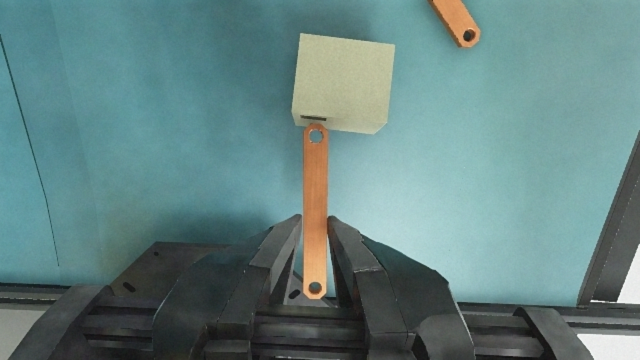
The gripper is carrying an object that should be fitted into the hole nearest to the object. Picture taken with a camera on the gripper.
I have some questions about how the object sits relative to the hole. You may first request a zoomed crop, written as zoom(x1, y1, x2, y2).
zoom(270, 110, 380, 220)
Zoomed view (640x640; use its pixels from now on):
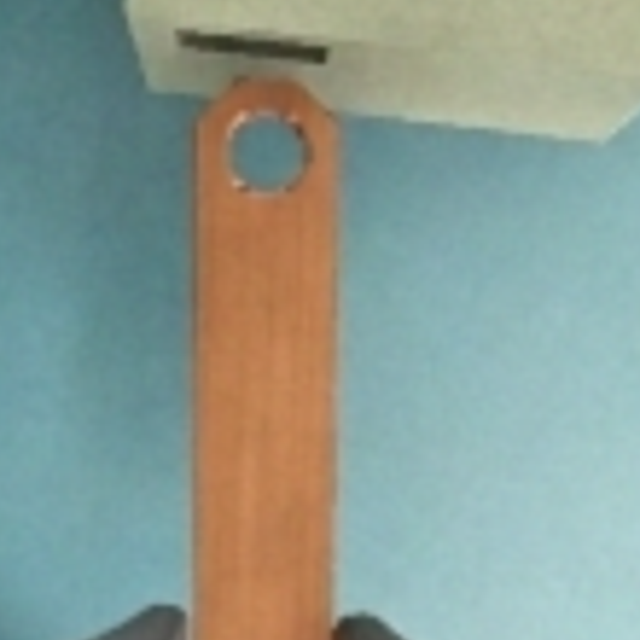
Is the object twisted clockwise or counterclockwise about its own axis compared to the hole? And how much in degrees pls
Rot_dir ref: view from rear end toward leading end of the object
1 deg clockwise
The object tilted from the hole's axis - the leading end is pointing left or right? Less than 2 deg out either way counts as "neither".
Left
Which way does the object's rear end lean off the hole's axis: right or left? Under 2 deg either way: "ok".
Right
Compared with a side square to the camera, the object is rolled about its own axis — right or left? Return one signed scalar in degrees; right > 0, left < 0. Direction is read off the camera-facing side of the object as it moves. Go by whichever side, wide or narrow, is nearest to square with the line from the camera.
1
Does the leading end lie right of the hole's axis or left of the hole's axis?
Right
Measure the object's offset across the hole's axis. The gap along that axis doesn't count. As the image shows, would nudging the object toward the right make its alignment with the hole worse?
Yes
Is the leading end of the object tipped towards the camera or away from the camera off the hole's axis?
Towards
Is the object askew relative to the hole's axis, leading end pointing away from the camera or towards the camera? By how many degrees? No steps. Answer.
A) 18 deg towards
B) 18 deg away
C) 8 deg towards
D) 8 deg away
C
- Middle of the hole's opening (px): (252, 47)
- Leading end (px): (266, 81)
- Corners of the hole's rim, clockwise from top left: (174, 29), (329, 47), (326, 64), (177, 47)
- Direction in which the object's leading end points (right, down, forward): [0.01, -0.99, -0.12]
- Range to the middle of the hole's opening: 15.4 cm
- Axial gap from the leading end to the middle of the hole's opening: 2.4 mm
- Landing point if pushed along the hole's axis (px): (269, 56)
